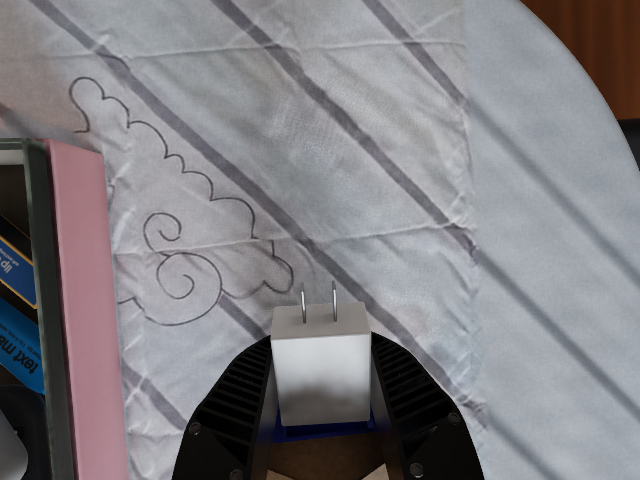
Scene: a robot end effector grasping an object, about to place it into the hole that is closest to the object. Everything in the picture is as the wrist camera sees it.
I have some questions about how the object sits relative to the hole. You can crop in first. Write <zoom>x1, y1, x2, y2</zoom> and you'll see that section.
<zoom>240, 180, 510, 450</zoom>
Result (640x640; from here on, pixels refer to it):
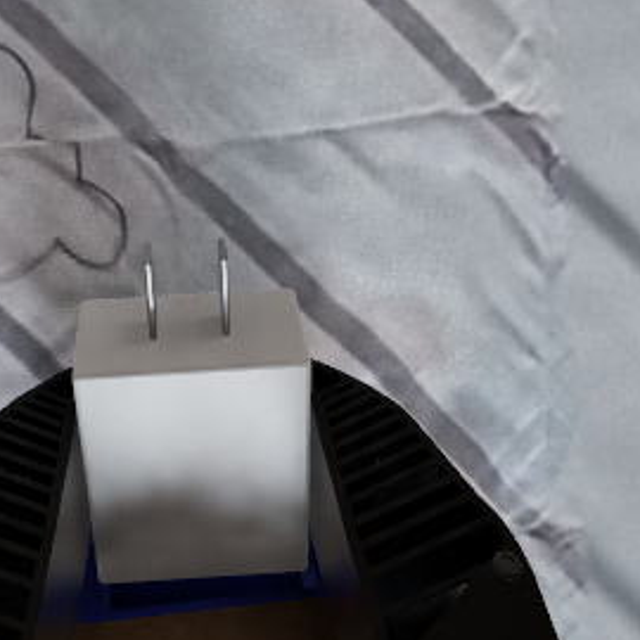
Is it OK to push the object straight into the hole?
No. Swing the object's tail end 9.1° further from the camera, pivoting on its leading end. Twist it 3.1° anticlockwise, as seen from its tail end. Then guide it straight in.
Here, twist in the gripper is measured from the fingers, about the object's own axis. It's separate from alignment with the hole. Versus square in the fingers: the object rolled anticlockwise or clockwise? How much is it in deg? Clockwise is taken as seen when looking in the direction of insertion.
0.8° anticlockwise
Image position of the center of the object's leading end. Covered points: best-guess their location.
x=201, y=533
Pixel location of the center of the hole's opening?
x=205, y=555
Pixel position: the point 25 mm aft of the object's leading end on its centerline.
x=195, y=431
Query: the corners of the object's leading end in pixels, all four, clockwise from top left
x=104, y=497, x=293, y=485, x=309, y=574, x=98, y=587
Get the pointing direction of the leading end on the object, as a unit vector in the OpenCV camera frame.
[0.05, 0.90, 0.44]
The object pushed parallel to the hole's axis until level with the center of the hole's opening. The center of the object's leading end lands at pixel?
x=202, y=554
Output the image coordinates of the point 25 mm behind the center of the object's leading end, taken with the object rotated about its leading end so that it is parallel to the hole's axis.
x=193, y=416
